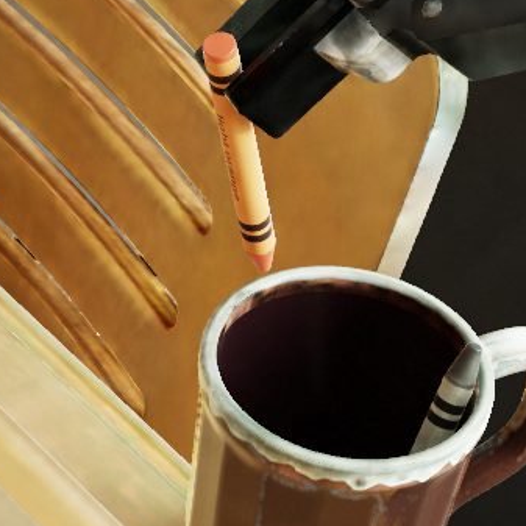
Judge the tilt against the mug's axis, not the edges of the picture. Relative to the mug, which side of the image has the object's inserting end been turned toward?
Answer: Right

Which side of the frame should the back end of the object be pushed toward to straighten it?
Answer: Right

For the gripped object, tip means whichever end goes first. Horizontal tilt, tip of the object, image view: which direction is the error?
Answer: Right

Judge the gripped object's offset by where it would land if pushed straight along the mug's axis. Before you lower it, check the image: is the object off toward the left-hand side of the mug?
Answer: Yes

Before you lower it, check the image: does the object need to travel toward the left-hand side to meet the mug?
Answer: No

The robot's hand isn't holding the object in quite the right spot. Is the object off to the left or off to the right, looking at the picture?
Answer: It's off to the left.

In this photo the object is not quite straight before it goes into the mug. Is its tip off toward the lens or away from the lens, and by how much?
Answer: Away from the lens, 15°

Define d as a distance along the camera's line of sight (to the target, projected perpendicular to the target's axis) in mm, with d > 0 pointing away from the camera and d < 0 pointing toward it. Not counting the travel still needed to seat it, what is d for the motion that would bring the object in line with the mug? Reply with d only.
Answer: -21.4
